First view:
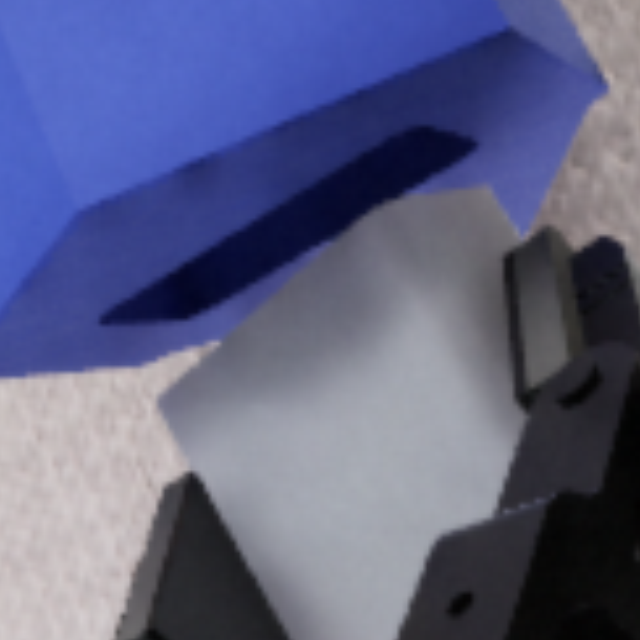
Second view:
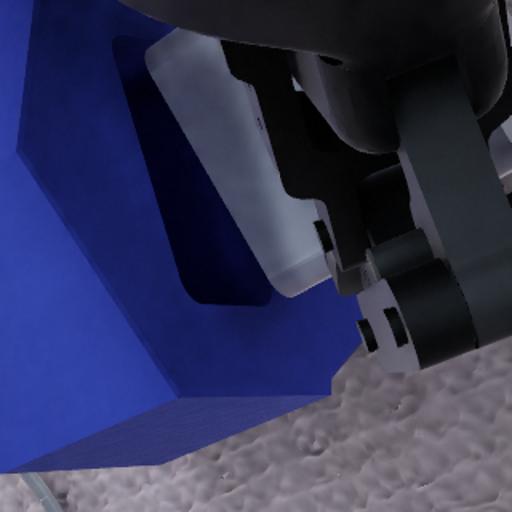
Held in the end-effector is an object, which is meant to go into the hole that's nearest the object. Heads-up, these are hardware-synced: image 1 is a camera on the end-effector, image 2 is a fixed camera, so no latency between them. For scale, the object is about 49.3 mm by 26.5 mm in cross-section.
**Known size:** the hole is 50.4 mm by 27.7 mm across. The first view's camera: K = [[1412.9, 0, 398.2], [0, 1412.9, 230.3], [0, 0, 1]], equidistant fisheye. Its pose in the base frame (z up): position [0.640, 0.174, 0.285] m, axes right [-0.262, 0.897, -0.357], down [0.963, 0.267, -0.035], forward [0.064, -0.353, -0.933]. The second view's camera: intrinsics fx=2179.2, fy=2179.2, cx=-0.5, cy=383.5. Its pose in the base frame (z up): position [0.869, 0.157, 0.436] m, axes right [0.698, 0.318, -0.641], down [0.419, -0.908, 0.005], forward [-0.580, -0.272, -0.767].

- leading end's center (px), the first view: [318, 299]
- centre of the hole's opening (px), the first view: [290, 232]
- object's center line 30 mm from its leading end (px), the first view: [435, 499]
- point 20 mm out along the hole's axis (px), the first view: [358, 372]
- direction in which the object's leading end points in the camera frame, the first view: [-0.50, -0.83, 0.25]
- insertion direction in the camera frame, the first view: [-0.44, -0.87, 0.20]
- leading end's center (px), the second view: [245, 162]
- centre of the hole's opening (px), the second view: [192, 171]
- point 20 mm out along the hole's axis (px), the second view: [284, 124]
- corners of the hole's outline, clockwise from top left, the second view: [106, 31], [197, 49], [277, 307], [187, 303]
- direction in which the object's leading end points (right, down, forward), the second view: [-0.68, 0.42, 0.60]
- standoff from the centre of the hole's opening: 8.7 mm
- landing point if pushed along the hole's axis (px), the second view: [206, 181]
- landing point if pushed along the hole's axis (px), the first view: [289, 240]
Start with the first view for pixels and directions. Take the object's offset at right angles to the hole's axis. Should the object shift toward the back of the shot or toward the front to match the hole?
Toward the front
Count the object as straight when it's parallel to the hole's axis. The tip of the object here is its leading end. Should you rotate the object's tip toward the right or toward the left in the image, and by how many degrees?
Toward the right, 4°
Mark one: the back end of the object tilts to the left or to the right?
right
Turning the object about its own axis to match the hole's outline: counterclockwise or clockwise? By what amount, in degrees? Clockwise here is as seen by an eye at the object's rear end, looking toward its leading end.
clockwise, 16°
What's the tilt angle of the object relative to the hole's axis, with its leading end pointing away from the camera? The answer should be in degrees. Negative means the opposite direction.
3
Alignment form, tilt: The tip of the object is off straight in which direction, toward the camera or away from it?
The tip is off straight by 3° away from the camera.
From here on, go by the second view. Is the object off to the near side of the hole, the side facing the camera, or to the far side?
far
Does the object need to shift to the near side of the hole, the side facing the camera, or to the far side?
near
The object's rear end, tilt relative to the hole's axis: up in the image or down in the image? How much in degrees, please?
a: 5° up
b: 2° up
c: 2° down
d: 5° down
a
